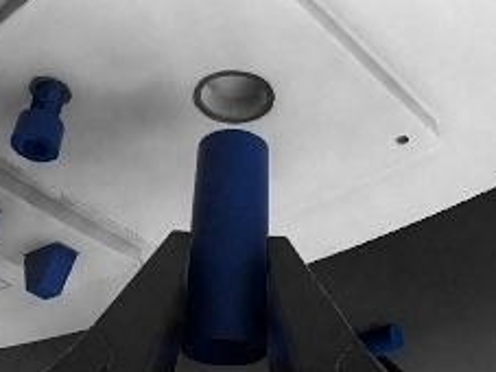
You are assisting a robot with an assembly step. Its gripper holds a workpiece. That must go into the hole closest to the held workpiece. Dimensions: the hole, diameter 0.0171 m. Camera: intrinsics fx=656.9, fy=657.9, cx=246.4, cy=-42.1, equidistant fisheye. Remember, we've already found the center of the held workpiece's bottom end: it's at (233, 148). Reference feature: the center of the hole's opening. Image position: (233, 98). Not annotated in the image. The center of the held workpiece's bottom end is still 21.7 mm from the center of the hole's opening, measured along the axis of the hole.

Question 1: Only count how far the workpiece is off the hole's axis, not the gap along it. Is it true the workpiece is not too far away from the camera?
Yes
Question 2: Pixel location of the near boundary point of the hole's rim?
(234, 75)
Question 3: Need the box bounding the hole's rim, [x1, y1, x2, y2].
[201, 75, 267, 118]
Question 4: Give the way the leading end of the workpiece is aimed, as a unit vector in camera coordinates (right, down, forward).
[0.03, -0.61, 0.79]
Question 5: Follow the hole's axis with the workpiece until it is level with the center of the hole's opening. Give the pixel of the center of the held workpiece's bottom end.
(236, 78)
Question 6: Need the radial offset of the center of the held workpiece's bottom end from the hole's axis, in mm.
7.4 mm
